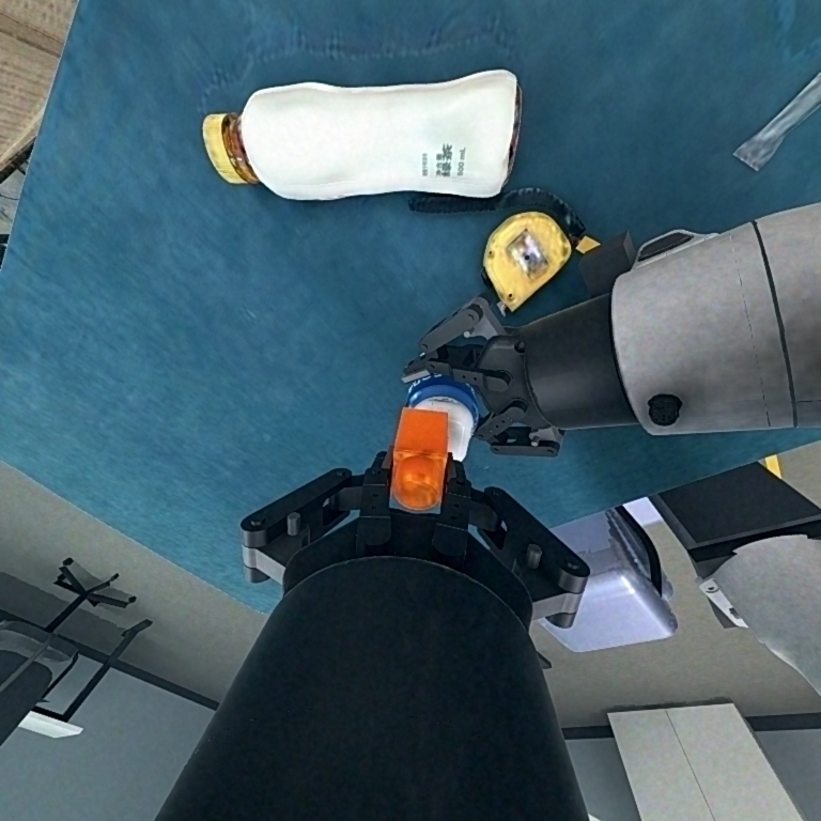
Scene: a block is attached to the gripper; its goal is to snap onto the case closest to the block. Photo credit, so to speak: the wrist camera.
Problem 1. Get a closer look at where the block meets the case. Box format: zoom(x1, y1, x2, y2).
zoom(340, 370, 510, 540)
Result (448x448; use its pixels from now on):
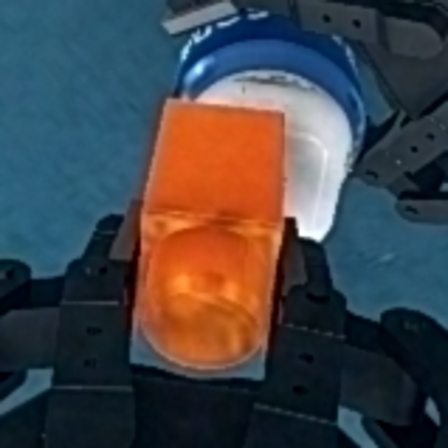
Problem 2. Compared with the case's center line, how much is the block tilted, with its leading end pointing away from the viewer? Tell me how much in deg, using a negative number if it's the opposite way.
-4
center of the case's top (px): [262, 190]
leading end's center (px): [215, 195]
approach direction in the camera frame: [0.12, -0.51, 0.85]
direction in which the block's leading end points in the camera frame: [0.11, -0.57, 0.81]
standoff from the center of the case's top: 9 mm
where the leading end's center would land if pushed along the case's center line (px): [218, 175]
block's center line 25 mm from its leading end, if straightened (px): [205, 258]
